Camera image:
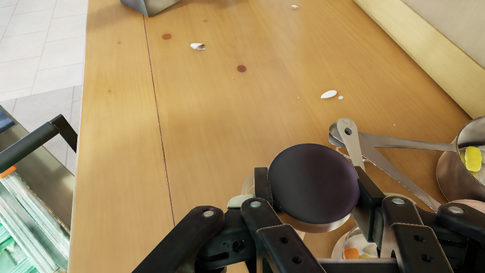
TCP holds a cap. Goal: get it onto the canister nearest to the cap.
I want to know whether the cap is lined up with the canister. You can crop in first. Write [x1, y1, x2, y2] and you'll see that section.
[220, 33, 460, 273]
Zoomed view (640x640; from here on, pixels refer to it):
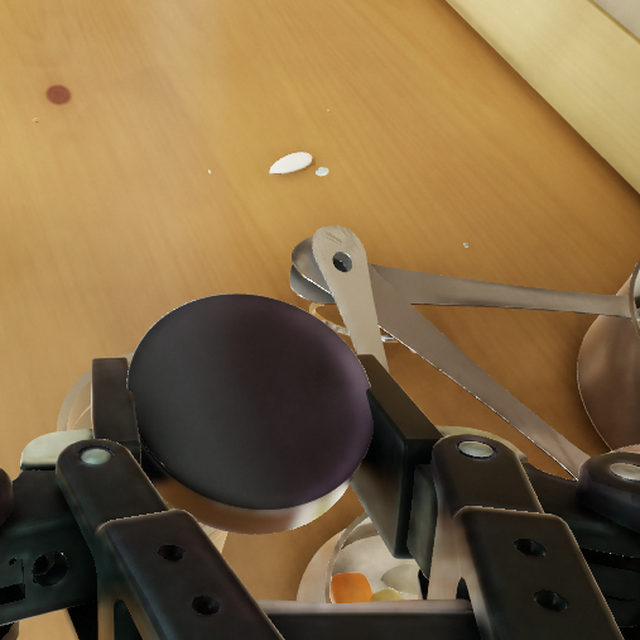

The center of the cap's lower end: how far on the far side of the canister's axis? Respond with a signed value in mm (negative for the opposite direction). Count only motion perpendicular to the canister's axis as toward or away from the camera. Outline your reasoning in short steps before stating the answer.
Bottom at (239, 421), canister at (150, 430)
Gap along the axis ≈ 11.1 mm
Pushed straight on, it lands at (232, 448)
Its miss has a component of 0.3 px toward the camera
Scale that way ≈ 4.41 px/mm
Offset = 0.3 / 4.41 = 0.1 mm
=> -0.1

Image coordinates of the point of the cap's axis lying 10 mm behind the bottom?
(247, 395)

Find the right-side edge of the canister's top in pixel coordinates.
(245, 450)

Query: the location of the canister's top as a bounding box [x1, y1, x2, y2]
[58, 353, 243, 519]

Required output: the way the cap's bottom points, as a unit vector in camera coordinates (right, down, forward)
[0.04, 0.61, 0.79]

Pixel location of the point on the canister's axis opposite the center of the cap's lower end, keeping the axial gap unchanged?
(152, 403)

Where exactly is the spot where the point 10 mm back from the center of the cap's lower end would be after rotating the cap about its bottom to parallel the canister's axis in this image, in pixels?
(247, 395)

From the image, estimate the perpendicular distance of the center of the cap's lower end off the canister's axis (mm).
16.9
